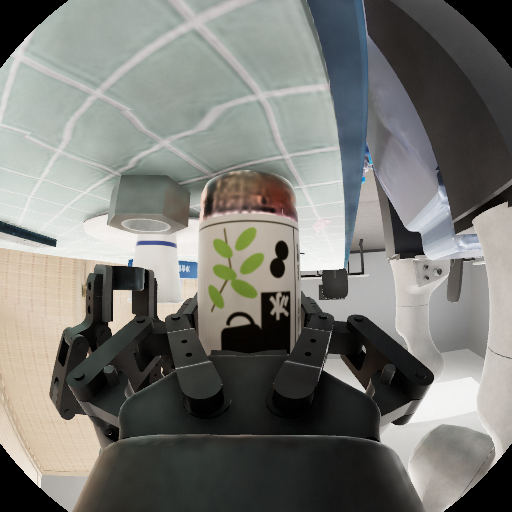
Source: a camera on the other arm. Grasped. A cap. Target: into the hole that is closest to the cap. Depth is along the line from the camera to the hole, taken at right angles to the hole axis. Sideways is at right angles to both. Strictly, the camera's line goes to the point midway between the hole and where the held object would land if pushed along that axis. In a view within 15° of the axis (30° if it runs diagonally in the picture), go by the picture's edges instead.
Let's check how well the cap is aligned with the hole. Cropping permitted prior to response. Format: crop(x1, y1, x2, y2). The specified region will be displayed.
crop(60, 190, 200, 330)
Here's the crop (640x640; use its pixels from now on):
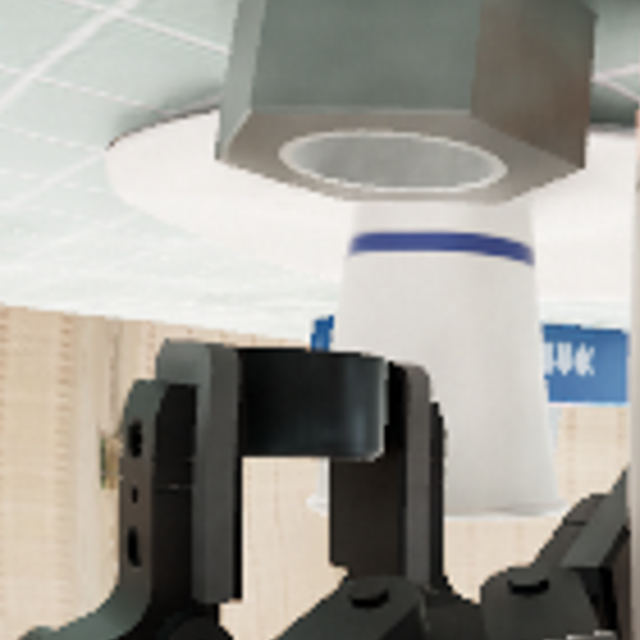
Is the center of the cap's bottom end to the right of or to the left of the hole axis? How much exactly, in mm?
13.4 mm left
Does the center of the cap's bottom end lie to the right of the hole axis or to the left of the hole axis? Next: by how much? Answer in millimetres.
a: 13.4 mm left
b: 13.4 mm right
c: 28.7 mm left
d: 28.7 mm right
a
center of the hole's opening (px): (392, 164)
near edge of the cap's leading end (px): (293, 347)
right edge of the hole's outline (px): (492, 173)
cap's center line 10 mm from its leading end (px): (295, 416)
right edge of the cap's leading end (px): (386, 358)
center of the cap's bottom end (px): (296, 354)
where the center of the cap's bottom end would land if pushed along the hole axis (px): (308, 189)
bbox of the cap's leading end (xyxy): [207, 345, 386, 361]
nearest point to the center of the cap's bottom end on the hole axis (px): (381, 349)
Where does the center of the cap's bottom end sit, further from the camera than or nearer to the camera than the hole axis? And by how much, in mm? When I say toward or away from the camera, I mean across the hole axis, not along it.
Hard to tell from this view: probably between 19.0 mm further and 31.0 mm further. I'd look again from closer, or from another side.
